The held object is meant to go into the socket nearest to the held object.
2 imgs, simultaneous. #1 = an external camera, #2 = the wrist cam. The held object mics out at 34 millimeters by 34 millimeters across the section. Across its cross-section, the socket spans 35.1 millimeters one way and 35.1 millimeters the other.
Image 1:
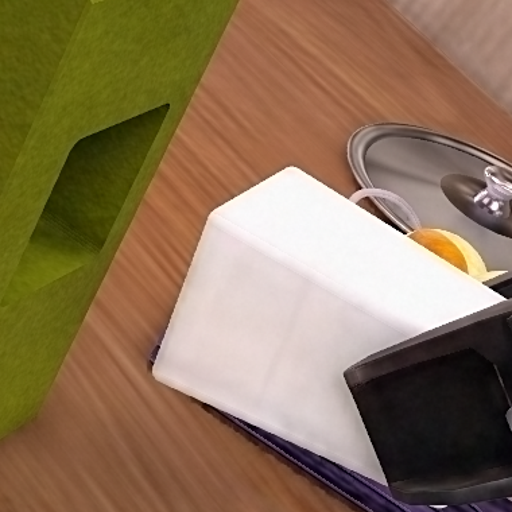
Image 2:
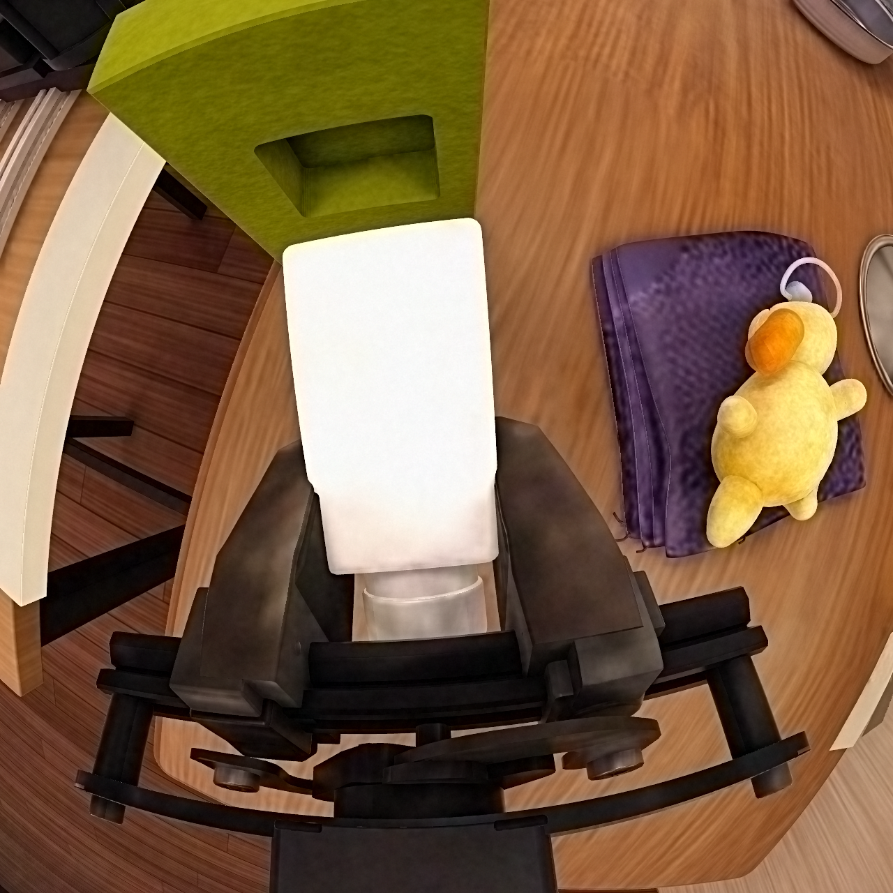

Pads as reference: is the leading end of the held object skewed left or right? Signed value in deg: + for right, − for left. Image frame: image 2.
-1
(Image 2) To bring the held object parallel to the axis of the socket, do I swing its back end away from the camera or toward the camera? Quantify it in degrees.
6 degrees away
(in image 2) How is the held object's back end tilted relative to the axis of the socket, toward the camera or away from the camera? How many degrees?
6 degrees toward
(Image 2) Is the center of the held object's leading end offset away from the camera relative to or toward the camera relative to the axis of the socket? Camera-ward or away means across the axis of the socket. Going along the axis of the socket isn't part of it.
toward
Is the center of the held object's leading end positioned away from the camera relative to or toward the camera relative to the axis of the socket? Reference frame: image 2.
toward
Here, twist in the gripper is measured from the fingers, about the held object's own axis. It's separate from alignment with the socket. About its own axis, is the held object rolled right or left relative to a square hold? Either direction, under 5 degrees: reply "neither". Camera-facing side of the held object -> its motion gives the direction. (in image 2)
neither
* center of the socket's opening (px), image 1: [86, 203]
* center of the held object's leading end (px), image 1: [219, 267]
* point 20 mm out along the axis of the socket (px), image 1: [178, 267]
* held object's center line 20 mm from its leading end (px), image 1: [318, 320]
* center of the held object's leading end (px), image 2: [392, 268]
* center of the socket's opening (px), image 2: [356, 172]
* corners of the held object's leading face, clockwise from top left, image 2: [279, 243], [479, 212], [476, 291], [332, 310]
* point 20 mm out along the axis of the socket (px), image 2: [360, 253]
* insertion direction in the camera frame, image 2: [-0.09, -1.00, -0.03]
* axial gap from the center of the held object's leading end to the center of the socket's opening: 24.7 mm
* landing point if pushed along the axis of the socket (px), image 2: [385, 165]
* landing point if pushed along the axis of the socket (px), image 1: [107, 190]
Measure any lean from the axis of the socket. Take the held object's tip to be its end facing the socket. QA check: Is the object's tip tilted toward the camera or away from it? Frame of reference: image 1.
The tip is tilted 2° away from the camera.
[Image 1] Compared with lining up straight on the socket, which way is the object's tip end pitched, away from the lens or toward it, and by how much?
Away from the lens, 2°
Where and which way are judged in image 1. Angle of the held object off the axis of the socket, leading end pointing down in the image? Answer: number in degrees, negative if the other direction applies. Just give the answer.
6
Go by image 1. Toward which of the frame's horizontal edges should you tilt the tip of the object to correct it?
Toward the top edge
